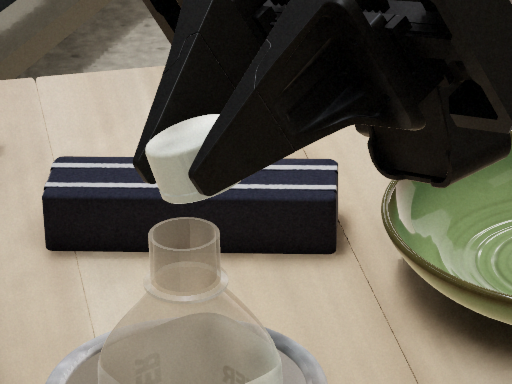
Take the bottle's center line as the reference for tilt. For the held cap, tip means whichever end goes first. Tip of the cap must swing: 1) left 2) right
1
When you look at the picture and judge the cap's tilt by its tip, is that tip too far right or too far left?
The tip is too far right.
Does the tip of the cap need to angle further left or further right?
Further left
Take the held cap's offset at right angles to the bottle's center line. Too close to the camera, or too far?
Too far.
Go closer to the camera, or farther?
Closer.
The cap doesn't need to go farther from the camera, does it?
No, it doesn't.
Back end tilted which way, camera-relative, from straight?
Away from the camera.
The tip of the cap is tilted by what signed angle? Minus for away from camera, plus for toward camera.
+6°
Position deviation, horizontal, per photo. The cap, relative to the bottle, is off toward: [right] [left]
Right
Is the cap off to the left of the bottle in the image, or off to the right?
It's off to the right.
